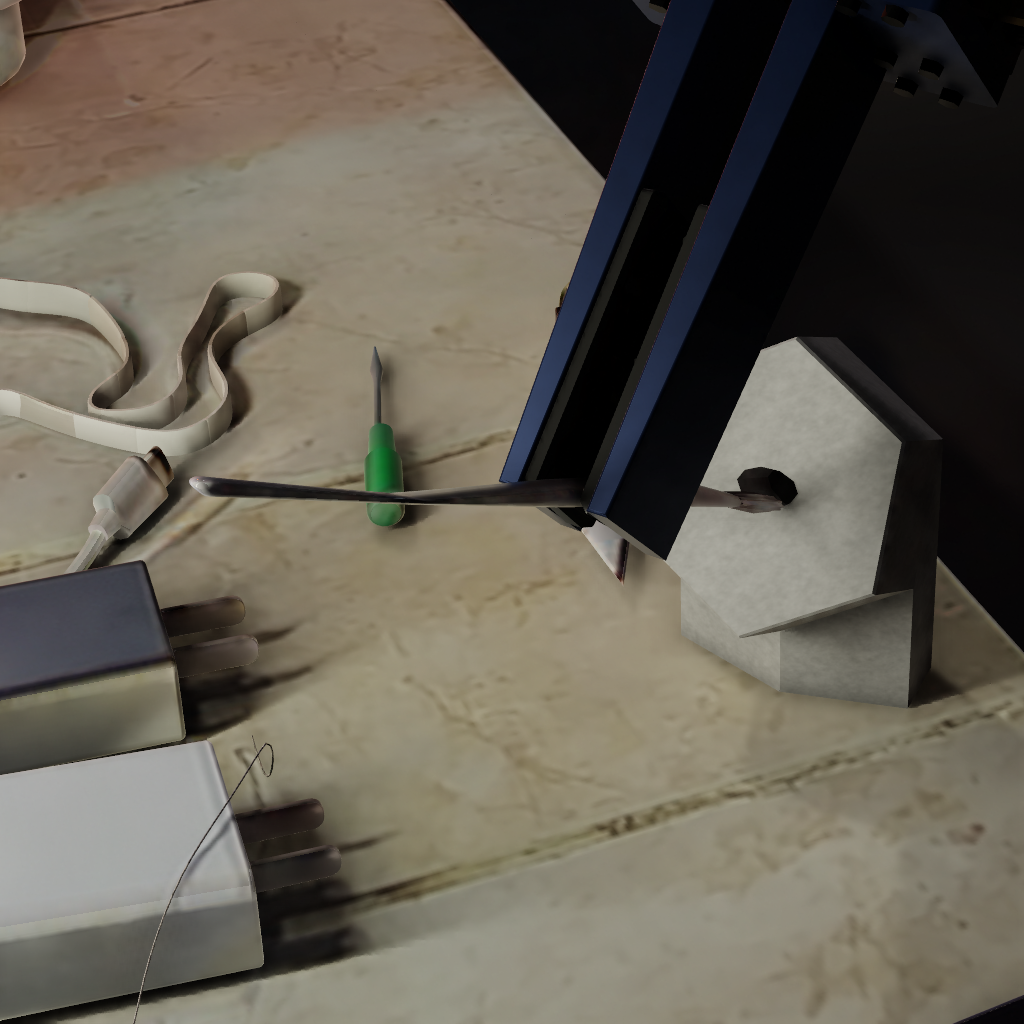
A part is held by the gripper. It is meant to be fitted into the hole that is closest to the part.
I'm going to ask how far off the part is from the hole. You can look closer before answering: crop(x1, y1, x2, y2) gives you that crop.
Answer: crop(680, 430, 820, 570)
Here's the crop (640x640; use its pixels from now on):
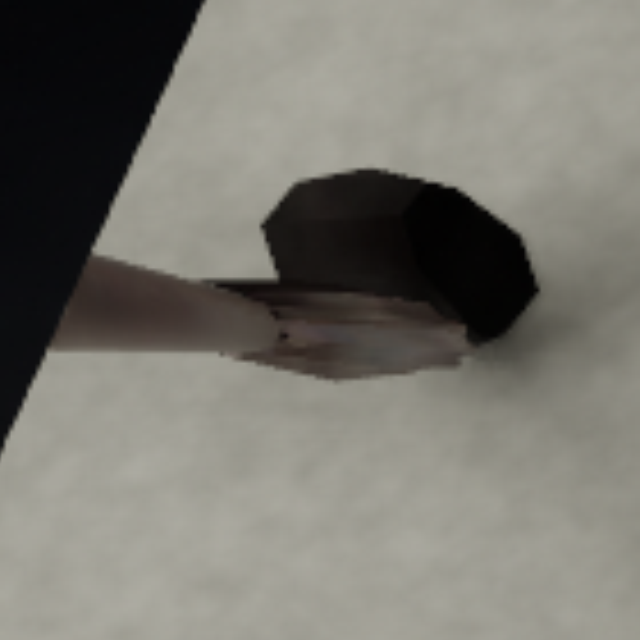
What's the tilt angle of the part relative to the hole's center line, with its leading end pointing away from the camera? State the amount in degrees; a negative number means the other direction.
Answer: 1
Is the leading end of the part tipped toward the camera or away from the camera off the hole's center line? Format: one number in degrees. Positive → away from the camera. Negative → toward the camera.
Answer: 1
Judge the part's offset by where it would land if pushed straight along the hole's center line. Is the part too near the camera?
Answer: Yes
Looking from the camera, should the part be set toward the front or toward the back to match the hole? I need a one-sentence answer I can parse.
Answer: It should be set toward the back.
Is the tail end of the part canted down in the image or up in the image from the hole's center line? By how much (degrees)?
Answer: Up, 3 degrees
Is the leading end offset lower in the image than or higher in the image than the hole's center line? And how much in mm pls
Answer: Lower, 2.5 mm
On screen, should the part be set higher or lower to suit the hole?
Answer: higher
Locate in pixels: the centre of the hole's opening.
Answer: (397, 268)
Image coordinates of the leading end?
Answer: (410, 331)
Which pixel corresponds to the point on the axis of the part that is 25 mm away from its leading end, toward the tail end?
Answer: (132, 324)
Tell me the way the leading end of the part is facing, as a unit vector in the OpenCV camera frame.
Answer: [0.49, 0.01, 0.87]
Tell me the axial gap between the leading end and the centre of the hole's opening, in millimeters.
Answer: 1.0 mm
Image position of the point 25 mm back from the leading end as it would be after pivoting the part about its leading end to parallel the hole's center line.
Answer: (127, 357)
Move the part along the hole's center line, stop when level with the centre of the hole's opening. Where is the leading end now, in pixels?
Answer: (421, 330)
